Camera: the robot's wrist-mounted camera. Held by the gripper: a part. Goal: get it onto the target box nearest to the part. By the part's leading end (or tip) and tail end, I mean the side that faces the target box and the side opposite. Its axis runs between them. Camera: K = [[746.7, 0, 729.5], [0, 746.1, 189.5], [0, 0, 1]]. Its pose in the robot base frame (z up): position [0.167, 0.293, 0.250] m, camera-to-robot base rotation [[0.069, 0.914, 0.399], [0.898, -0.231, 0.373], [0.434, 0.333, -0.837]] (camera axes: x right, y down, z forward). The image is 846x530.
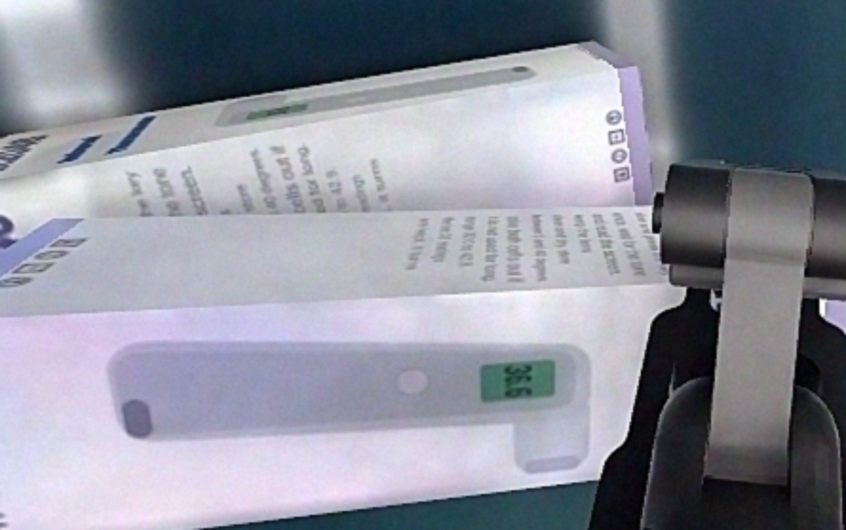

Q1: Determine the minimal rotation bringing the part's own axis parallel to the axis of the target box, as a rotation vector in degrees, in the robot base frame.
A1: [-10, 3, 0]

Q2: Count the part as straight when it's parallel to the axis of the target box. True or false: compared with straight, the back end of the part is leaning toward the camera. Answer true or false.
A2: true

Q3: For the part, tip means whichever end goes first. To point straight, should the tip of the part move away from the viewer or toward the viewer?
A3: toward

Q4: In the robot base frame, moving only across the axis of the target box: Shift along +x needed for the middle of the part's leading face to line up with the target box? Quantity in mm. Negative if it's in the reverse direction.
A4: -20.9

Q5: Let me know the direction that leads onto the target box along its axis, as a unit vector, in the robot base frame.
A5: [0.00, 0.00, -1.00]

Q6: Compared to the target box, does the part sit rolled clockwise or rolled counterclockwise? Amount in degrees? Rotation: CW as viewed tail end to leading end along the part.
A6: Clockwise, 9.7°

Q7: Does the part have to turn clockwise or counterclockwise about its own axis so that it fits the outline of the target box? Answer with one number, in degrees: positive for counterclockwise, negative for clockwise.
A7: 9.7

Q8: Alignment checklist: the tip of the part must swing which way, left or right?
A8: left

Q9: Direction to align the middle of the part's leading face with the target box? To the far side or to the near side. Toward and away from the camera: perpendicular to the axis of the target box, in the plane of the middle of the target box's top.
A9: Near side

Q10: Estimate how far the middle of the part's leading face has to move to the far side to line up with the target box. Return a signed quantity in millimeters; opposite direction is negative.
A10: -19.2

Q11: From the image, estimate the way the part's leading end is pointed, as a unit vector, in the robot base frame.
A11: [0.05, 0.17, -0.98]

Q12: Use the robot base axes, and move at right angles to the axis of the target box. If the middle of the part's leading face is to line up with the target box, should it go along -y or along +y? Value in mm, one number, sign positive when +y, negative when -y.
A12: -22.6
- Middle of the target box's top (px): (349, 205)
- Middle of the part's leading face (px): (467, 295)
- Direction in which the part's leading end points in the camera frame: [-0.27, -0.32, 0.91]
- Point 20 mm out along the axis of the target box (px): (350, 234)
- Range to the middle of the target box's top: 22.4 cm
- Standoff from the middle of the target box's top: 27.9 mm
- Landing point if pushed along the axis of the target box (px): (454, 252)
